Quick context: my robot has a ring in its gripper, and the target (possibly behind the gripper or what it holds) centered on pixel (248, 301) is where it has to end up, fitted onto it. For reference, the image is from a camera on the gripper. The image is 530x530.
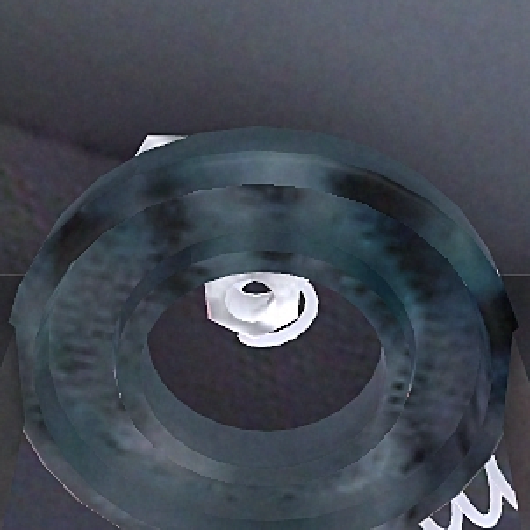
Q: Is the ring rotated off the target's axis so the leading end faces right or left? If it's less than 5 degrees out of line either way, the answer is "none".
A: none

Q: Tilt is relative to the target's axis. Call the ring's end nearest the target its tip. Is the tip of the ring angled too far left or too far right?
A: Too far left

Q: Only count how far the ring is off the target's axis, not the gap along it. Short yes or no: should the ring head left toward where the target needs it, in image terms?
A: Yes

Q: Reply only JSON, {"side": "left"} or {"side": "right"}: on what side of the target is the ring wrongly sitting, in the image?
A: {"side": "right"}

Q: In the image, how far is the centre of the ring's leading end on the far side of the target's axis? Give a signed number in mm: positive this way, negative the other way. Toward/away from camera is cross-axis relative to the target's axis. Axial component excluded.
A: 1.7

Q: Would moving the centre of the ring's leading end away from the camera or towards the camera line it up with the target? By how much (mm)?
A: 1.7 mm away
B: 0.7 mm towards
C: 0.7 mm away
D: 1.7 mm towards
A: D

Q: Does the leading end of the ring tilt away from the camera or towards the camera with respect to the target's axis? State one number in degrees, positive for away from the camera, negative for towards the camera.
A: 1

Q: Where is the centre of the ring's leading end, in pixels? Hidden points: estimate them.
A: (265, 339)

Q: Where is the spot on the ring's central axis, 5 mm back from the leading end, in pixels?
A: (263, 374)

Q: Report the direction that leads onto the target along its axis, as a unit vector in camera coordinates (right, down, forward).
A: [0.07, -0.39, 0.92]

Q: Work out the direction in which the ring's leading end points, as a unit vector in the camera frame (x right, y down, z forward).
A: [0.00, -0.39, 0.92]

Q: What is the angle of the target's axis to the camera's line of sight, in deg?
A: 38

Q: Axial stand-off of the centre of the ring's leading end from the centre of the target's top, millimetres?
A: 3.2 mm

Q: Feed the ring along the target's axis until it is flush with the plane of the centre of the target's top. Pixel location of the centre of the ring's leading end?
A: (268, 318)
